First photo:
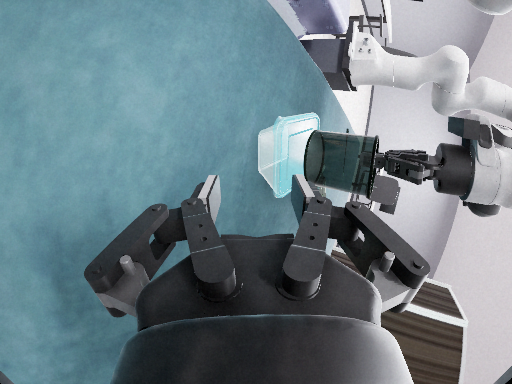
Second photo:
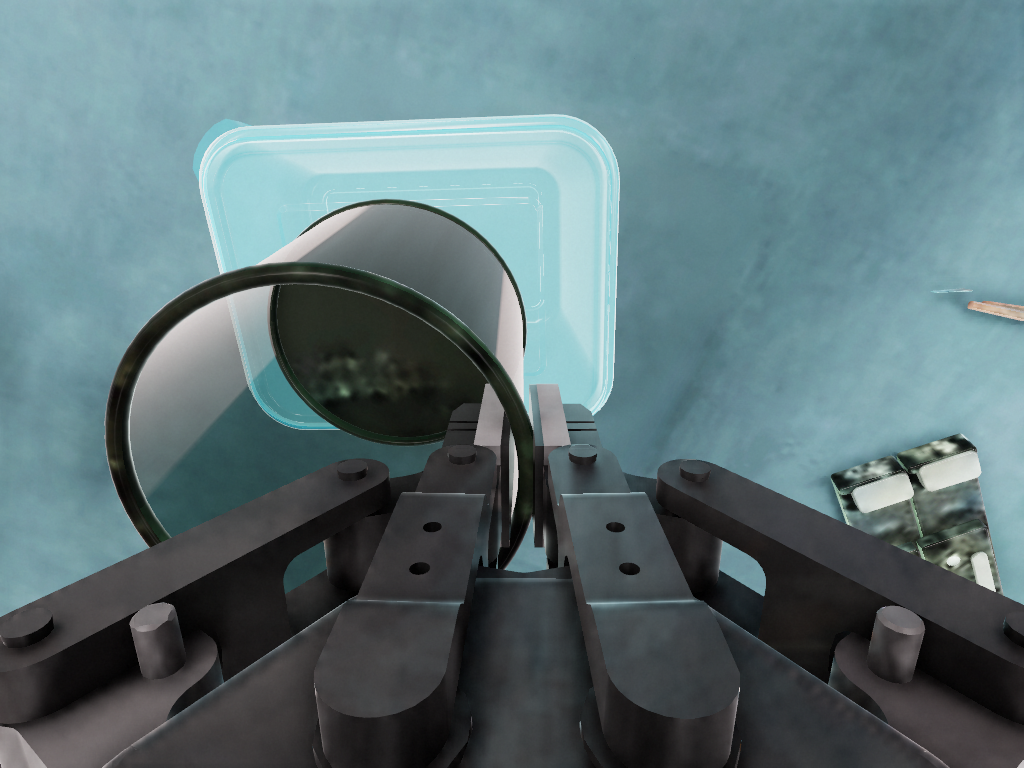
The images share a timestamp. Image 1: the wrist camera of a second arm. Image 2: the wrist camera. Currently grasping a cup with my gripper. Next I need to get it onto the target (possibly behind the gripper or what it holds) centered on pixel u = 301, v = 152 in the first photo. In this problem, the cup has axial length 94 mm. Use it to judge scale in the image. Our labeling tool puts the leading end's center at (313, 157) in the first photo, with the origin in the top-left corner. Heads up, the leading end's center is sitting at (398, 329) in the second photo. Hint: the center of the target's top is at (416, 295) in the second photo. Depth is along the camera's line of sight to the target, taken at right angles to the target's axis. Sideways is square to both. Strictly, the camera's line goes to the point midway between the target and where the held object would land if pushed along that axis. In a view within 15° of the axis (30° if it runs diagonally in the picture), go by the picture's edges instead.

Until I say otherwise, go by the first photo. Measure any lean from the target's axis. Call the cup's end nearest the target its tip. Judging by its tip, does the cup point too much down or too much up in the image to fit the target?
down

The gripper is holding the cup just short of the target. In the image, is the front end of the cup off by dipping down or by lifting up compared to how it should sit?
down

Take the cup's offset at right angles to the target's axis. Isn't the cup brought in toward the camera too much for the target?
Yes

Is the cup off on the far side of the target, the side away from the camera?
No

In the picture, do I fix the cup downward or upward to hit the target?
Fix it upward in the picture.

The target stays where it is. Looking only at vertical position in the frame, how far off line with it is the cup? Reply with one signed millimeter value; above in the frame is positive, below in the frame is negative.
-4 mm

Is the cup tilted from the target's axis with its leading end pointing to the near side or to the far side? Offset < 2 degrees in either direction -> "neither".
neither

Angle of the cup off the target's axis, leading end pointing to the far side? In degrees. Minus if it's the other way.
-1
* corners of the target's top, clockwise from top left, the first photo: (288, 136), (314, 127), (311, 164), (286, 181)
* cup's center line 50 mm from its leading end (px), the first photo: (345, 162)
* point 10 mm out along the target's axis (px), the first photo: (307, 153)
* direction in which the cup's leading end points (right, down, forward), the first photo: [-0.82, -0.19, 0.53]
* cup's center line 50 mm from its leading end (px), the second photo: (366, 391)
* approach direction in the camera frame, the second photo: [0.05, -0.46, 0.89]
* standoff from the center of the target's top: 22 mm
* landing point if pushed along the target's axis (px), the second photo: (411, 306)
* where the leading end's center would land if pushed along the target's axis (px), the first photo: (301, 155)
